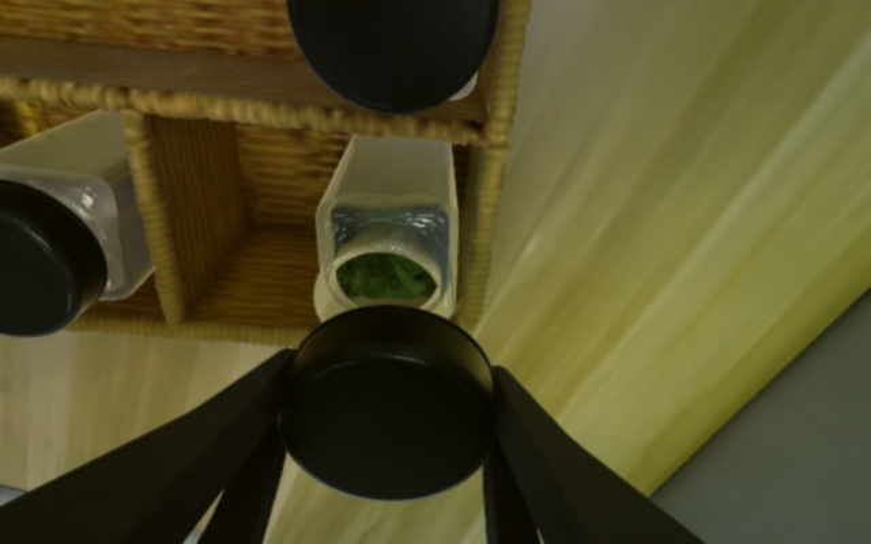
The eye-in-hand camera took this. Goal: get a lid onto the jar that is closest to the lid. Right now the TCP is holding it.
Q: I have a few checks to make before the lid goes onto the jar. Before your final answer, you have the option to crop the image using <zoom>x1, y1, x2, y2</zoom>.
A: <zoom>260, 164, 640, 544</zoom>
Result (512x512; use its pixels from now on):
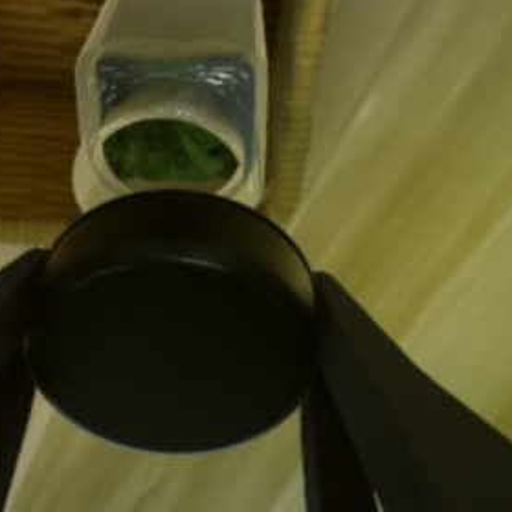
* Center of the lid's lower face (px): (178, 300)
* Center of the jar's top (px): (164, 189)
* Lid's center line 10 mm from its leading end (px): (173, 348)
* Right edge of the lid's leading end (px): (312, 317)
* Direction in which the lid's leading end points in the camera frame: [0.01, -0.51, 0.86]
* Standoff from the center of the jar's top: 33 mm
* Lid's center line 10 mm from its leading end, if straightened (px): (173, 348)
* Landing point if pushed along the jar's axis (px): (191, 185)
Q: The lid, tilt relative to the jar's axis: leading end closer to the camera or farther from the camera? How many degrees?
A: 0°
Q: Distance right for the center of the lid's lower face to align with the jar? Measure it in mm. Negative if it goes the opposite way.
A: -5
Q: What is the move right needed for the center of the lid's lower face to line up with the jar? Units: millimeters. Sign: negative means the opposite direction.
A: -5
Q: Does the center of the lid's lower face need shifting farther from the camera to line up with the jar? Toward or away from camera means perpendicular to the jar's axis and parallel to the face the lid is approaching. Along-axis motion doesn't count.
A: Yes
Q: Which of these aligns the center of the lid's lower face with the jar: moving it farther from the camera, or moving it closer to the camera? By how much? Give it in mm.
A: Farther, 2 mm
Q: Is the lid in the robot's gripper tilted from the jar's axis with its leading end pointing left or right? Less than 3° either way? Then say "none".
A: none
